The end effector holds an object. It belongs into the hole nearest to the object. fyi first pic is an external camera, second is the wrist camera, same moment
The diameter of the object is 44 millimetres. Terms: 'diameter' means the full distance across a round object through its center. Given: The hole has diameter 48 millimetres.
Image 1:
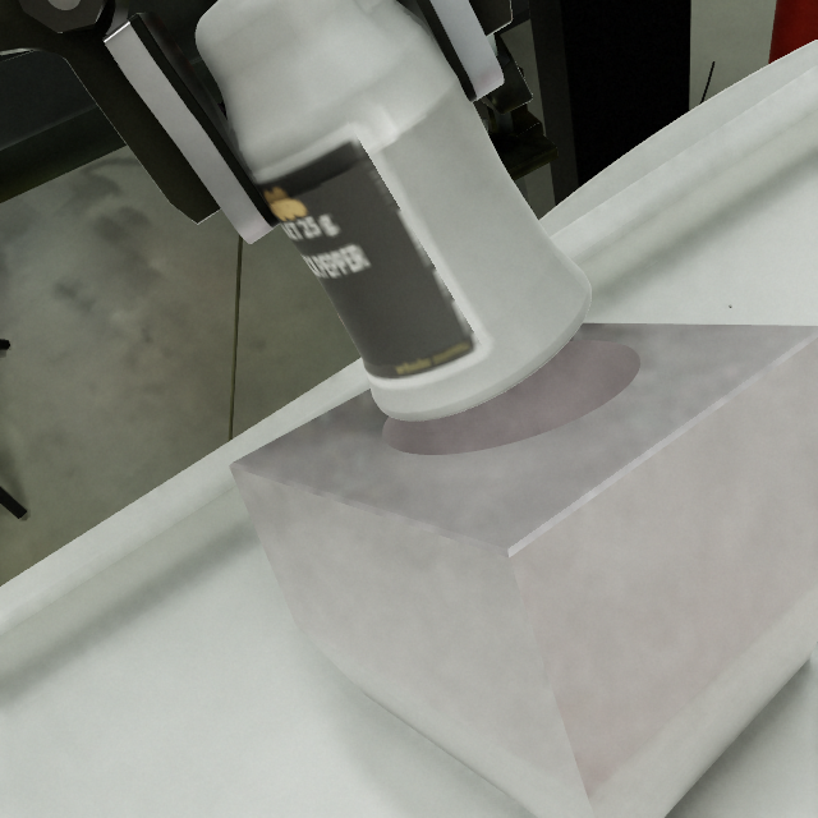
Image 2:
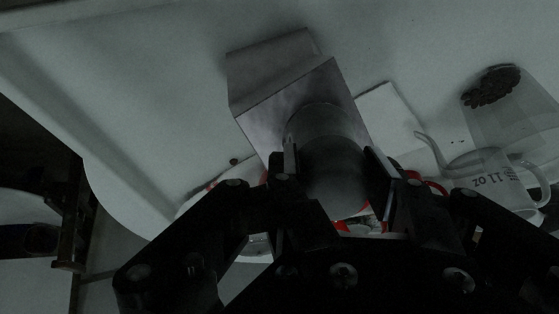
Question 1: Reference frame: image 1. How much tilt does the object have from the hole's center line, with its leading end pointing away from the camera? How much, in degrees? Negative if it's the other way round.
9
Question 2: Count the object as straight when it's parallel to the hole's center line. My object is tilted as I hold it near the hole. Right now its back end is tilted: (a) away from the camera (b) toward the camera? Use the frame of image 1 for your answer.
b
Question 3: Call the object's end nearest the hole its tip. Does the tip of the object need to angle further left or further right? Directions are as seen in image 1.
Further left
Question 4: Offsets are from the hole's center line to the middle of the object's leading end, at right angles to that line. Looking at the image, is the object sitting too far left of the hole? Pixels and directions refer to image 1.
Yes
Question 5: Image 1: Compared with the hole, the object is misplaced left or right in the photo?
Left
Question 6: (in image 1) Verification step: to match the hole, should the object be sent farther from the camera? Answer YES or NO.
NO
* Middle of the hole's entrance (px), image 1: (507, 392)
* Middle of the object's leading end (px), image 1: (482, 344)
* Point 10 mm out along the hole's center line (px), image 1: (492, 341)
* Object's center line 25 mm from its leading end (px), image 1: (413, 229)
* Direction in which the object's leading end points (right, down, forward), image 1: [0.50, 0.76, 0.42]
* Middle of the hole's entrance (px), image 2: (317, 138)
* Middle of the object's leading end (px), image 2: (320, 136)
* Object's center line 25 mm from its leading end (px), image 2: (324, 153)
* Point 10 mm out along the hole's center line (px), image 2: (322, 142)
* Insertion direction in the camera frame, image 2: [-0.23, -0.33, 0.92]
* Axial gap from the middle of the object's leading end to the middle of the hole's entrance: 9 mm
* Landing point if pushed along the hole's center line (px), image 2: (315, 132)
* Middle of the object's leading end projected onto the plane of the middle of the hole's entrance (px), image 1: (496, 389)
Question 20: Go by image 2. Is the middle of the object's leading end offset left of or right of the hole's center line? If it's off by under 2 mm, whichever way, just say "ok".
ok
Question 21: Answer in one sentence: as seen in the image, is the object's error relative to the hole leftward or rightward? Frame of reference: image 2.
Its error is leftward.
